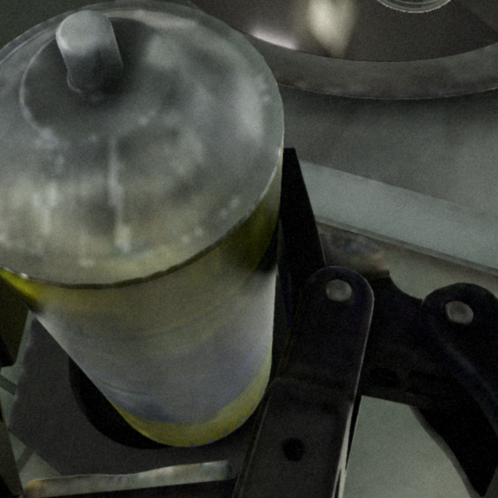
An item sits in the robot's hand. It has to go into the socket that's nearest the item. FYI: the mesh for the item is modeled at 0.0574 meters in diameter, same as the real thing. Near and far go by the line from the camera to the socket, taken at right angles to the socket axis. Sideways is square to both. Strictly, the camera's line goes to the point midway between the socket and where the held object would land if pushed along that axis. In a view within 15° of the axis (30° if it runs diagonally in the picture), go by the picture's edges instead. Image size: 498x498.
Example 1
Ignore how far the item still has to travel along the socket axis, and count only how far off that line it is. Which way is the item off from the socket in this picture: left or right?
right
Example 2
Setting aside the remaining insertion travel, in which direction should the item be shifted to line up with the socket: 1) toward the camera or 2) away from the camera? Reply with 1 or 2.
2
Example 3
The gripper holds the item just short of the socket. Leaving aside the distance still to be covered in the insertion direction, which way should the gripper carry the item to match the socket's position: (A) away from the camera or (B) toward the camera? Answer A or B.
A
